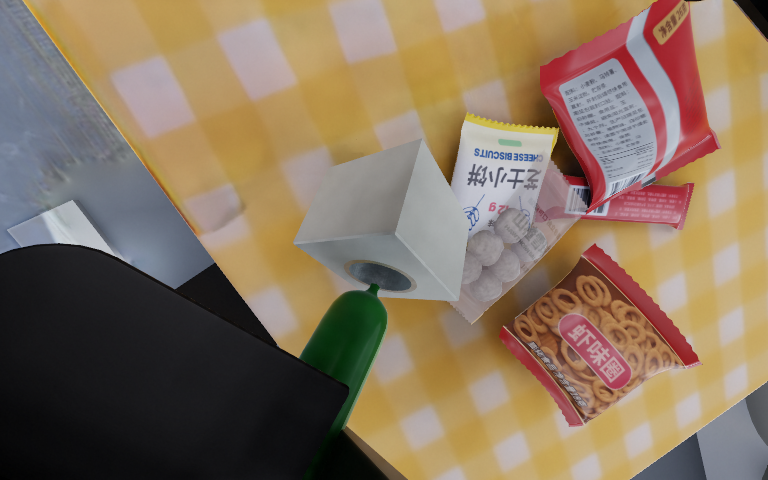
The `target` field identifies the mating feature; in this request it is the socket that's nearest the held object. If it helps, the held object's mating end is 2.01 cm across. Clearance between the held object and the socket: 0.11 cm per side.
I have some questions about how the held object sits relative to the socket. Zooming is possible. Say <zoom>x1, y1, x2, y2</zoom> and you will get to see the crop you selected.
<zoom>260, 230, 440, 410</zoom>
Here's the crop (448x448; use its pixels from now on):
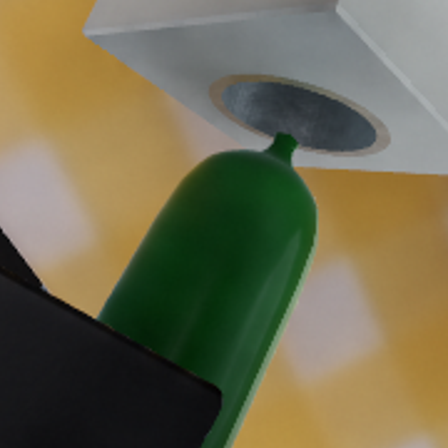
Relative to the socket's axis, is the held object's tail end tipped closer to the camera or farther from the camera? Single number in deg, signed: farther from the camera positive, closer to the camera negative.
-1
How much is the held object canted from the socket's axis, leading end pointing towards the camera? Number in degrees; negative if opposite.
-1
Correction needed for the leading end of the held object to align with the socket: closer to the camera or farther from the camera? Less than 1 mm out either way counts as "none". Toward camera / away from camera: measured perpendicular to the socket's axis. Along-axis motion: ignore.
Closer
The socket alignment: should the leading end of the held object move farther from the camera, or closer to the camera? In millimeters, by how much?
Closer, 4 mm
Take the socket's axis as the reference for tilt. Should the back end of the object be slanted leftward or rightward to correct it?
It should be slanted rightward.
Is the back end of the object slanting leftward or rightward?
It slants leftward.
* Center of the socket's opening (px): [298, 118]
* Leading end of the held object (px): [290, 133]
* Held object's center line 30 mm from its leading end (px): [184, 339]
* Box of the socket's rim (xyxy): [221, 81, 376, 151]
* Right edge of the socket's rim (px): [375, 141]
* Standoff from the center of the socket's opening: 1 mm
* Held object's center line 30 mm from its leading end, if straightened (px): [224, 356]
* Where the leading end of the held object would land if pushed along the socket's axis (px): [292, 126]
